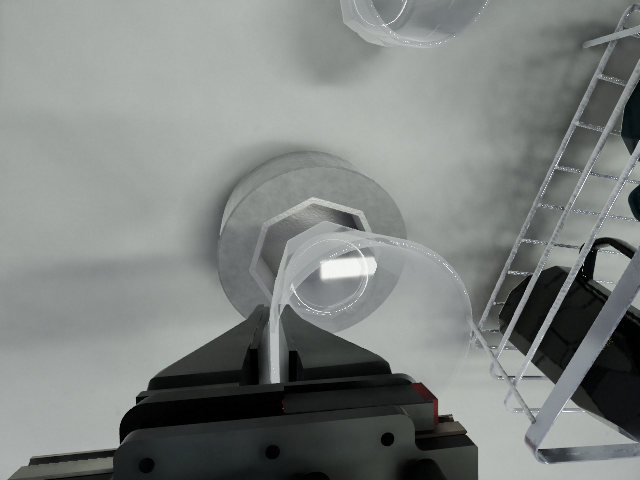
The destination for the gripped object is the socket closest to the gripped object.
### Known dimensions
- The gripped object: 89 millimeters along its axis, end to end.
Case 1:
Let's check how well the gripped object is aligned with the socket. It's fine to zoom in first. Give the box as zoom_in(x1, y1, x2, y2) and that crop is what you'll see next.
zoom_in(150, 130, 500, 480)
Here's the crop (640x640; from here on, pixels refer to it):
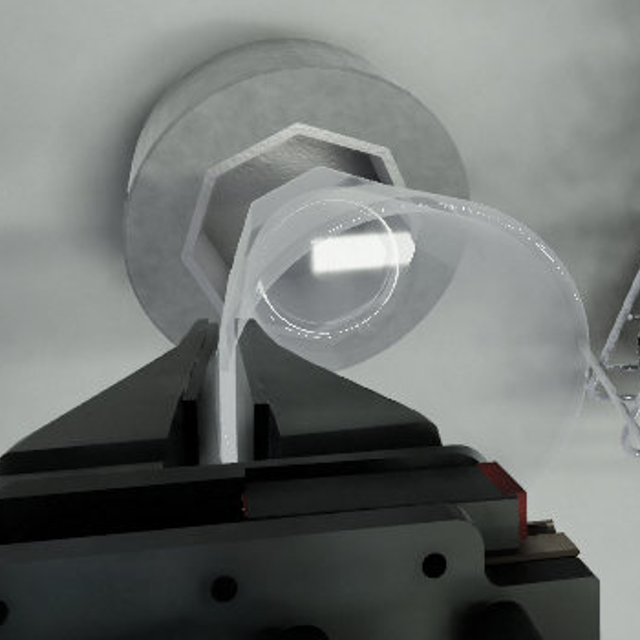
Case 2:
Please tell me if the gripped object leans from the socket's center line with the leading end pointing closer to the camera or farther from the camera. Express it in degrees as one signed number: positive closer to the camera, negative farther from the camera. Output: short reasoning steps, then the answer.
If it were straight, the gripped object would be seen about 32° from end-on
It's seen about 22° from end-on
Its rear end leans 32 - 22 = 10° closer to the camera, so its leading end points farther from the camera
Answer: -10
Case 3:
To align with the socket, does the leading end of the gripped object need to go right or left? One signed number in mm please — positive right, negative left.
-4.2
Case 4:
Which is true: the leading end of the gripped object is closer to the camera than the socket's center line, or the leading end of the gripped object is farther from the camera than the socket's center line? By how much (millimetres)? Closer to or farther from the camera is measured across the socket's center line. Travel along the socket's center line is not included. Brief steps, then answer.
Leading end at (325, 259), socket at (305, 240)
Gap along the axis ≈ 6.5 mm
Pushed straight in, it lands at (322, 250)
Its miss has a component of 16.1 px farther from the camera
Scale that way ≈ 2.44 px/mm
Offset = 16.1 / 2.44 = 6.6 mm
Answer: Farther, 6.6 mm
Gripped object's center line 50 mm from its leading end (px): (363, 318)
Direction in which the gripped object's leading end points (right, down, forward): [-0.18, -0.23, 0.96]
